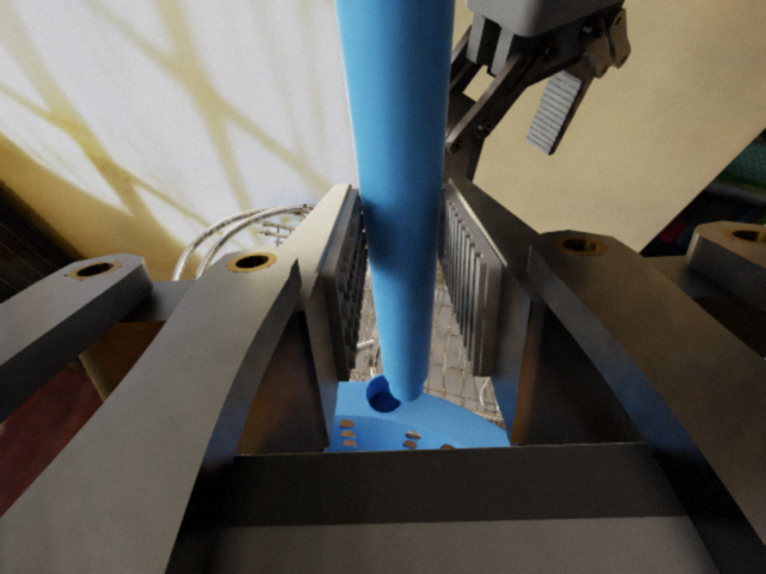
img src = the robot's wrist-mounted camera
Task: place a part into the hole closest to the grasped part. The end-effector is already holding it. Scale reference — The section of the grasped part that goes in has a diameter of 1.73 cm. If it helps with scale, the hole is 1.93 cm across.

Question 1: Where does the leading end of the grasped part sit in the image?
(406,386)
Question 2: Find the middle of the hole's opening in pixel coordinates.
(385,394)
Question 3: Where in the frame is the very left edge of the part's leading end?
(389,383)
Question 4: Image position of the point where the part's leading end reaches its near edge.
(404,402)
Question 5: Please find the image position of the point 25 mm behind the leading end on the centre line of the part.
(405,361)
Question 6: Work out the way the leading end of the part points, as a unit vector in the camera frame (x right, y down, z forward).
[0.06, 0.64, 0.76]
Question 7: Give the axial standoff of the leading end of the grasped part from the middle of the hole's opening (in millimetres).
13
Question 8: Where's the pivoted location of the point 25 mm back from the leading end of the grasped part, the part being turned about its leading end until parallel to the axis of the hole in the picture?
(410,367)
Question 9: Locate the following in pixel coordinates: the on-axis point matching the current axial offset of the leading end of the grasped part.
(385,385)
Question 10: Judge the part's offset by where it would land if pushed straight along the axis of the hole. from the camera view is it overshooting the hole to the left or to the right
to the right
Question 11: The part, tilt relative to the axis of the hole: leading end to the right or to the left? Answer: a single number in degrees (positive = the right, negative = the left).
6
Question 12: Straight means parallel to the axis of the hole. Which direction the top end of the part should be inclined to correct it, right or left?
It should be inclined to the right.
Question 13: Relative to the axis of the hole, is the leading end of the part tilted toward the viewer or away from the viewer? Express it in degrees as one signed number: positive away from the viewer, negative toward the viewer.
-6
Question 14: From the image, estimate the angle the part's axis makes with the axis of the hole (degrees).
9
